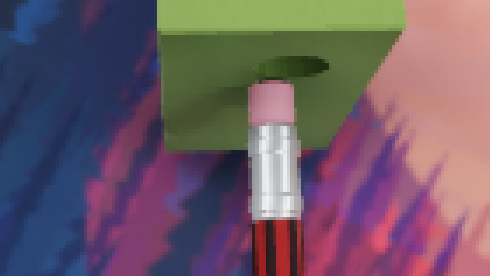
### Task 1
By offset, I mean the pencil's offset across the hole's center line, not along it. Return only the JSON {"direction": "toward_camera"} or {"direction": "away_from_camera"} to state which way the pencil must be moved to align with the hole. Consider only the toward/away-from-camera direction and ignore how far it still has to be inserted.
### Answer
{"direction": "toward_camera"}
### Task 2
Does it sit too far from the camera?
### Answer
Yes.
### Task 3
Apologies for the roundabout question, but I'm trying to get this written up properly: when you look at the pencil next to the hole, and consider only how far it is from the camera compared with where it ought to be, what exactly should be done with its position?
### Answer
Move it closer to the camera
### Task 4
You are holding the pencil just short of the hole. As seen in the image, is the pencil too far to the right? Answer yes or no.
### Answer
No
